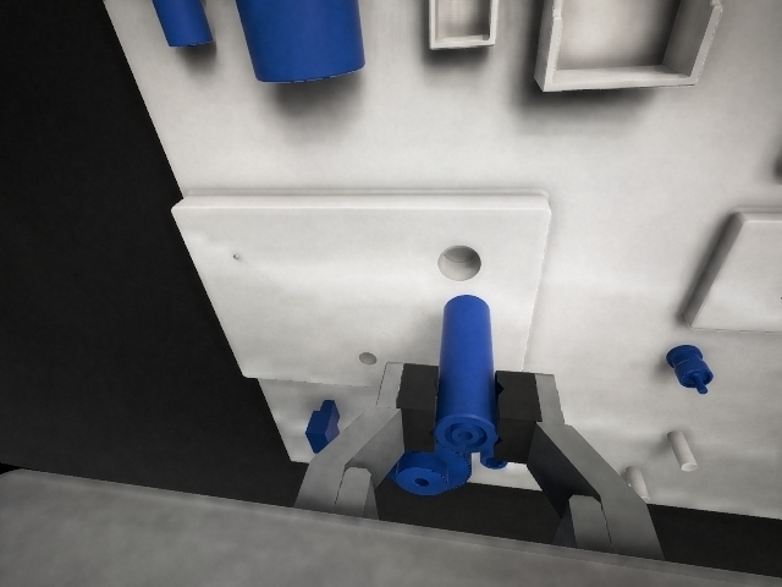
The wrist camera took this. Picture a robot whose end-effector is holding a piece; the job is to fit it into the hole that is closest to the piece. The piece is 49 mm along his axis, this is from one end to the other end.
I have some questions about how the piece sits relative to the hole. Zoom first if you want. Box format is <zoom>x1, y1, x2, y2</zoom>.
<zoom>330, 180, 640, 490</zoom>
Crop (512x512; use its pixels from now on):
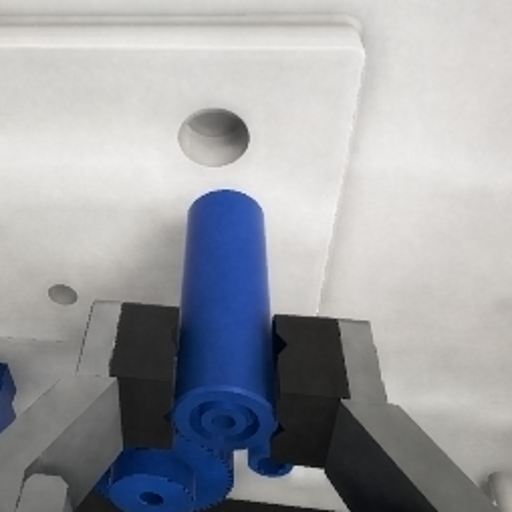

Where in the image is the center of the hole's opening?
[213, 139]

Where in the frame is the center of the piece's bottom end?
[225, 218]

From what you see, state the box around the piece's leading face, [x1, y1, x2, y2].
[187, 188, 264, 247]

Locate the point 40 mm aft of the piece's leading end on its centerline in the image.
[223, 372]

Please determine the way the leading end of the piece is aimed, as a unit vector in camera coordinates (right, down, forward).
[0.16, -0.59, 0.79]

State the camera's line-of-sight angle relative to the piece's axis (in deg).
39°

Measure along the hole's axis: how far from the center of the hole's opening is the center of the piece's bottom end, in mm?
26 mm

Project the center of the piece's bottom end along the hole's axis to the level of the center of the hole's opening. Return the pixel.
[226, 148]

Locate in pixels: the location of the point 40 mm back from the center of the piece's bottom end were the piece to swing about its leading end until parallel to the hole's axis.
[222, 376]

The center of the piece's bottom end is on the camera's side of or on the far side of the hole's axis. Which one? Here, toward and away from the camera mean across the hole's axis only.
far side

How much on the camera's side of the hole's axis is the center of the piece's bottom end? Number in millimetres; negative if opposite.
-3

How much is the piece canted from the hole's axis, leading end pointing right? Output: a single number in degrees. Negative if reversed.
0

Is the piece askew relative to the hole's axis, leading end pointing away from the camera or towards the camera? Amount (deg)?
away, 1°

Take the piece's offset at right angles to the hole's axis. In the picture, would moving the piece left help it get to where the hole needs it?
Yes

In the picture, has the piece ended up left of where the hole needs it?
No

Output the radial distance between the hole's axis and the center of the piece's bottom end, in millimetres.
4 mm
